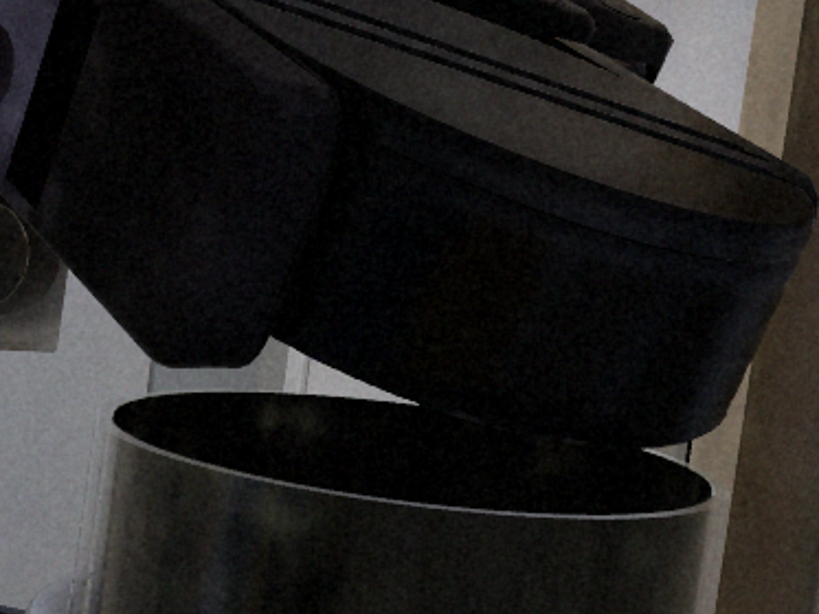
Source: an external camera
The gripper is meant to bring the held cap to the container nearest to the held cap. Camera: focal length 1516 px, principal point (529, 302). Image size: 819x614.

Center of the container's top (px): (417, 443)
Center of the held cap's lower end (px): (437, 285)
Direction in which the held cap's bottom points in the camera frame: [-0.37, 0.88, 0.30]
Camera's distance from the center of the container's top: 12.4 cm
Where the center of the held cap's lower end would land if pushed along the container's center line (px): (418, 422)
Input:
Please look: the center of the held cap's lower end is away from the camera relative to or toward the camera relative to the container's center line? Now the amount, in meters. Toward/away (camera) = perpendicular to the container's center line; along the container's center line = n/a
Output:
0.0122 m away
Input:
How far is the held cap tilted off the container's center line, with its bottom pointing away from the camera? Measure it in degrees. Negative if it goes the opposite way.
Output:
15.5
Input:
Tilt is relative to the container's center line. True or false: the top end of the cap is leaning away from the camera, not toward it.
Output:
False
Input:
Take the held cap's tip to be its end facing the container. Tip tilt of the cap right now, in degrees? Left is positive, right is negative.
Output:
+13.3°
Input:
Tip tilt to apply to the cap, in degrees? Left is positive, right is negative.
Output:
-13.3°
